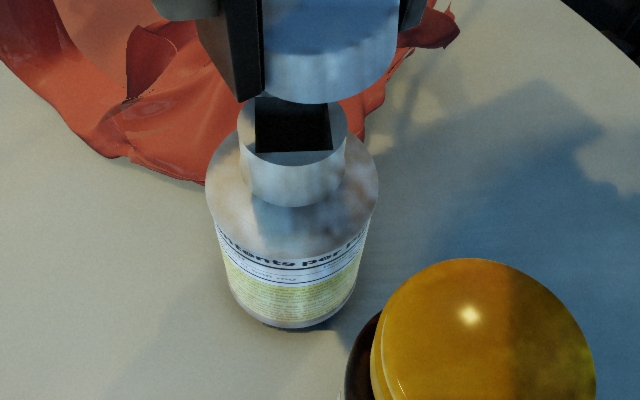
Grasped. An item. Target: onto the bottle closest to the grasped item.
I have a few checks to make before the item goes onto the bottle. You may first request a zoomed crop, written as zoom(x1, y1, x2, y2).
zoom(210, 0, 460, 250)
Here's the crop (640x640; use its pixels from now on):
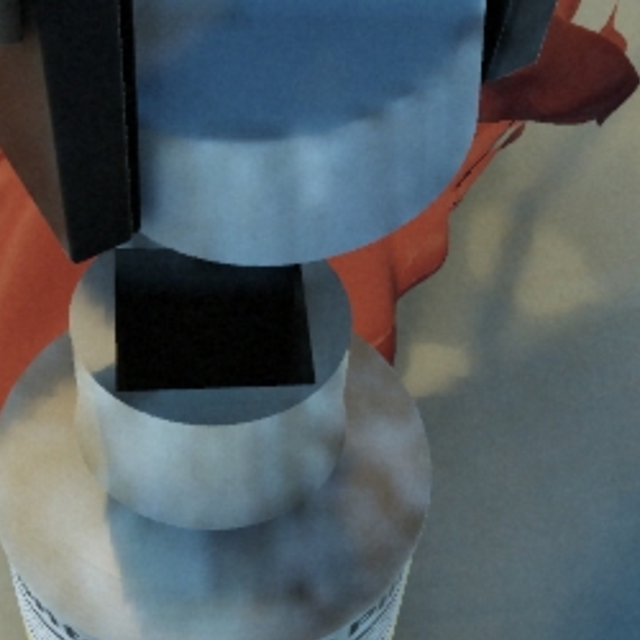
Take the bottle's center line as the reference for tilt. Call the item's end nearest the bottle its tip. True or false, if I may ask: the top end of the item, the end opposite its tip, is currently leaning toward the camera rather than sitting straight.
True
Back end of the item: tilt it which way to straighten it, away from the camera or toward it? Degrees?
Away from the camera, 6°
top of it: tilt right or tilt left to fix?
right
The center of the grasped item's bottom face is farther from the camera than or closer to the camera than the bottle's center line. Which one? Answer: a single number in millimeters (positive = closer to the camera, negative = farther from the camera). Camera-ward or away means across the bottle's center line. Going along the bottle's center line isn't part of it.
-7.7
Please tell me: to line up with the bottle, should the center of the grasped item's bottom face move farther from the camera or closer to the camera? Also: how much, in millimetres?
7.7 mm closer
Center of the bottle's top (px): (211, 314)
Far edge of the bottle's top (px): (216, 215)
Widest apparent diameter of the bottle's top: 284 px
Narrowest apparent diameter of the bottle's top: 210 px
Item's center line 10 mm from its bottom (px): (267, 26)
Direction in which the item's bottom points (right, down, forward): [0.09, 0.47, 0.88]
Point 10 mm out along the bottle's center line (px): (211, 247)
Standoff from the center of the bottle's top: 21.7 mm
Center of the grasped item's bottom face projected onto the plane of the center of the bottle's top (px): (269, 265)
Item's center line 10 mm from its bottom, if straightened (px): (281, 18)
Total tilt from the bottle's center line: 10°
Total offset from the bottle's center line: 9.9 mm
